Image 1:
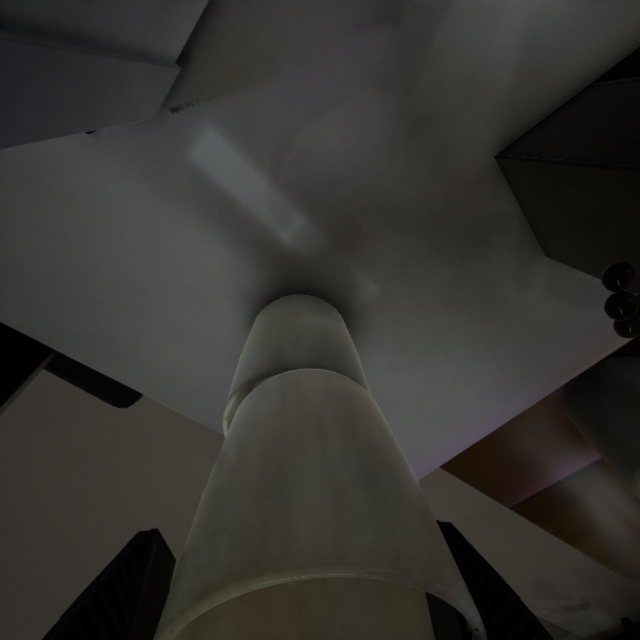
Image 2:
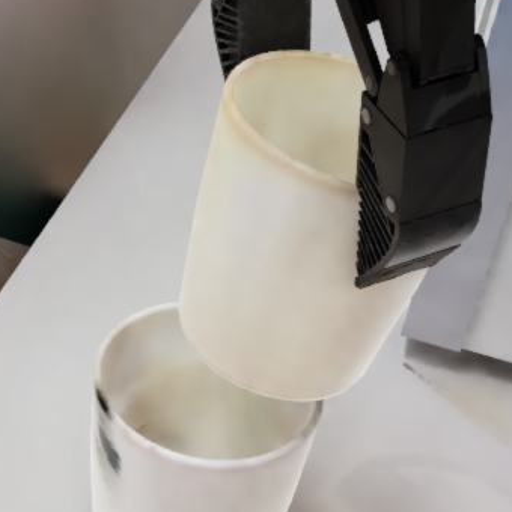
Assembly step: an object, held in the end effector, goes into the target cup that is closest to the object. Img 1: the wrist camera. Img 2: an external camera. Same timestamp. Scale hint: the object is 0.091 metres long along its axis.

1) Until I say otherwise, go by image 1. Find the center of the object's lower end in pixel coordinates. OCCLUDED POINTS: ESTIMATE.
[307, 427]
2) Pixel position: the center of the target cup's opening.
[300, 428]
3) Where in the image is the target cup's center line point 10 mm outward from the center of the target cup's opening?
[300, 443]
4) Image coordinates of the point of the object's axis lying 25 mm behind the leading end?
[310, 469]
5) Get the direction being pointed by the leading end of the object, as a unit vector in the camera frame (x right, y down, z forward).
[-0.07, -0.40, 0.91]
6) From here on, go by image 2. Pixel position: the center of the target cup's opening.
[208, 377]
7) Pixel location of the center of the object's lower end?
[270, 337]
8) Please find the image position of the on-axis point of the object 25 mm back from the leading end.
[291, 282]
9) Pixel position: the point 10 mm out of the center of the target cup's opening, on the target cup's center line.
[212, 356]
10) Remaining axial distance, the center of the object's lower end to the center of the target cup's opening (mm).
17.3 mm
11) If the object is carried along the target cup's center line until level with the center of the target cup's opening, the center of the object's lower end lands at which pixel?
[262, 373]
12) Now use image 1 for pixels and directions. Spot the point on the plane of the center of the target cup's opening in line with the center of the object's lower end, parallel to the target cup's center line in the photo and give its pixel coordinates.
[307, 401]
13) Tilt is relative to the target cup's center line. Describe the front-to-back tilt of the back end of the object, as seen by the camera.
Leaning toward the camera
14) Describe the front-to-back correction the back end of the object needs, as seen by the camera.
Leaning away from the camera
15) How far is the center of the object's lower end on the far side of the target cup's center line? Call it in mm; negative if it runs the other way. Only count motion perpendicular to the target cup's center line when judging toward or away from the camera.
-19.3
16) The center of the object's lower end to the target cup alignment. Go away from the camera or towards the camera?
Away
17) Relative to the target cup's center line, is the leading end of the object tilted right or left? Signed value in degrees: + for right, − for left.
-1
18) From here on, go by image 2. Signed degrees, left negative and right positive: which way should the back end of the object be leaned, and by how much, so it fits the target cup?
-7°
